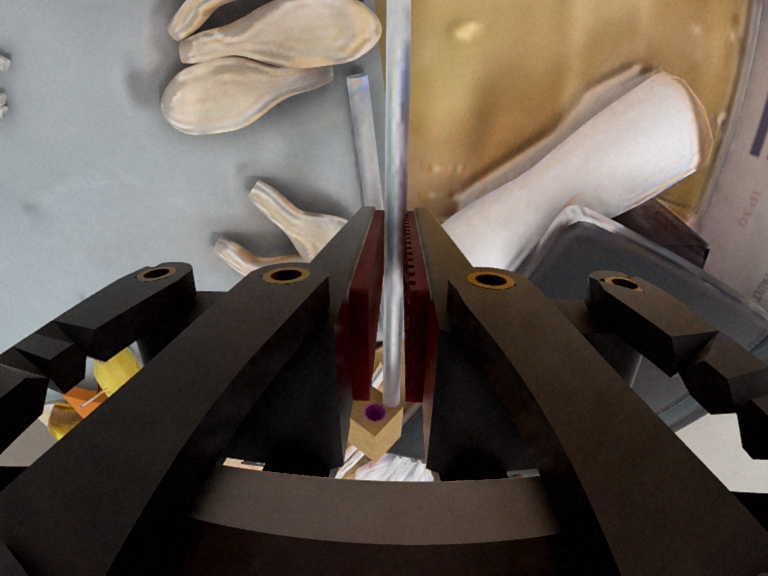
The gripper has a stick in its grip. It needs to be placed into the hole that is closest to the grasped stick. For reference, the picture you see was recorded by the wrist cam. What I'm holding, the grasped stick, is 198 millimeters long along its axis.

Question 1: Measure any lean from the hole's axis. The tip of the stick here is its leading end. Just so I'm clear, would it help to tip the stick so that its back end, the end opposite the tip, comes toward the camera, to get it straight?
Yes
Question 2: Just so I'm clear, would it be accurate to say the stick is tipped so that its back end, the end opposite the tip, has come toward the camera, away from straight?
No
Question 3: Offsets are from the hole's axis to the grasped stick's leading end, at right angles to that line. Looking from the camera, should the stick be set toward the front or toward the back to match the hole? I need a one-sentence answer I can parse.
It should be set toward the front.
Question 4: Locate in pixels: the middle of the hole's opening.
(375, 412)
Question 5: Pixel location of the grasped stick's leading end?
(391, 401)
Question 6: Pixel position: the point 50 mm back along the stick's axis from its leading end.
(393, 293)
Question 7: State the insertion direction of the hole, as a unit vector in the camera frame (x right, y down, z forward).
[-0.01, 0.74, 0.67]
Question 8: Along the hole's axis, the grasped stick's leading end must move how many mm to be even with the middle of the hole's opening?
6.7 mm
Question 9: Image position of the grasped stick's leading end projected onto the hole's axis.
(374, 404)
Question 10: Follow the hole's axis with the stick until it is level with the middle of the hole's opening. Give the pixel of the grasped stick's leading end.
(390, 409)
